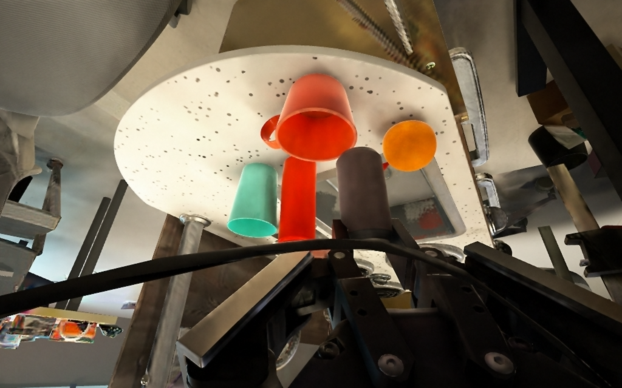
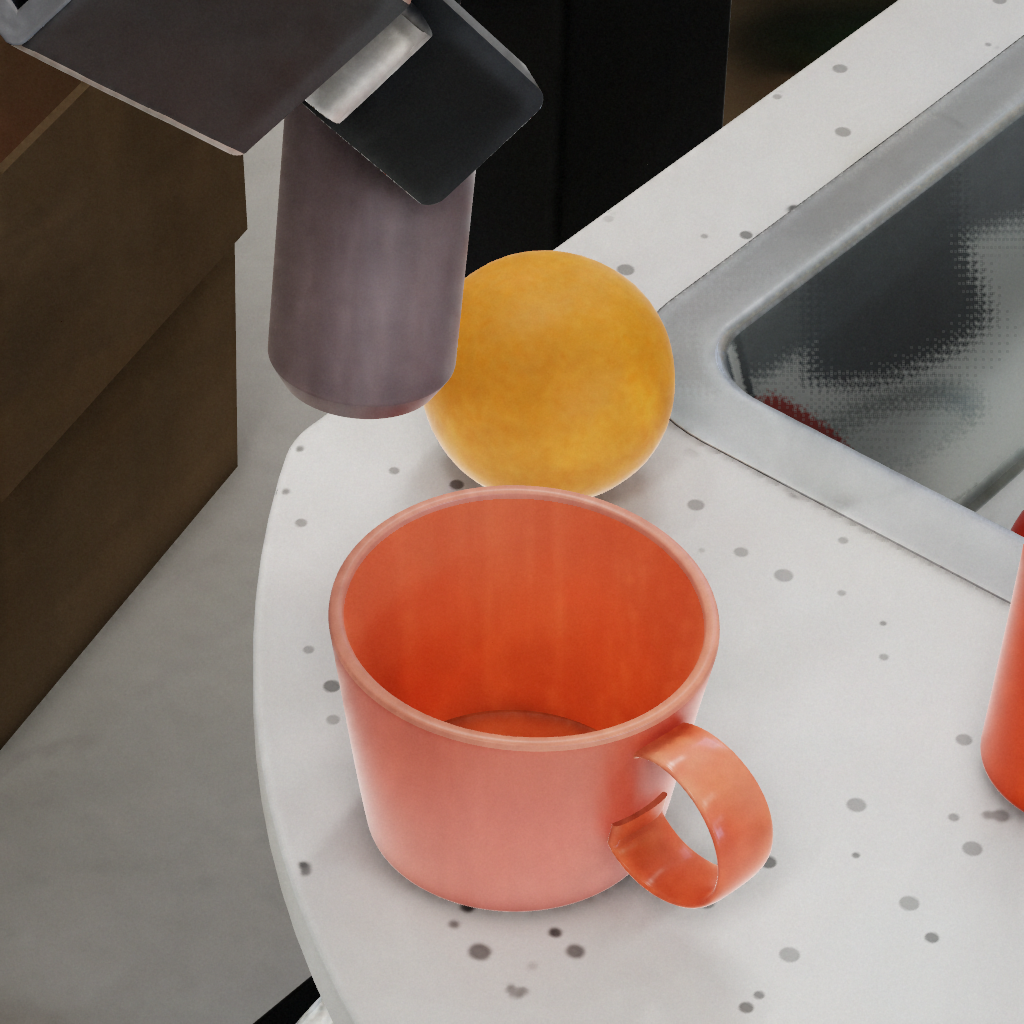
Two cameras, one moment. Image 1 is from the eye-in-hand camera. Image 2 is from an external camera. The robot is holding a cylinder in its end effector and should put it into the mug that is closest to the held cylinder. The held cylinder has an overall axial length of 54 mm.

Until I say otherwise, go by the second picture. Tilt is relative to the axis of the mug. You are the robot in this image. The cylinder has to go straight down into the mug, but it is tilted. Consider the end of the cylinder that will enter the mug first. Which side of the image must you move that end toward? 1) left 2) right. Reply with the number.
2
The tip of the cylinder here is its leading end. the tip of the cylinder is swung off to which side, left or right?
left
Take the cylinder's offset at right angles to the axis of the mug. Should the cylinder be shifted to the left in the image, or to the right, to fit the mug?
It should be shifted to the right.
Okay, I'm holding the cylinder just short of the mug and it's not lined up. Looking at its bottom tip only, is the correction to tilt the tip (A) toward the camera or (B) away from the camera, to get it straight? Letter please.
B
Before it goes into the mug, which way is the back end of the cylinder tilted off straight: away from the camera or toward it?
The back end is tilted 6° away from the camera.
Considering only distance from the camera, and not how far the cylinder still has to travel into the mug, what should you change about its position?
Move it closer to the camera
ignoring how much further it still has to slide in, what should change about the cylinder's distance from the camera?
make it closer
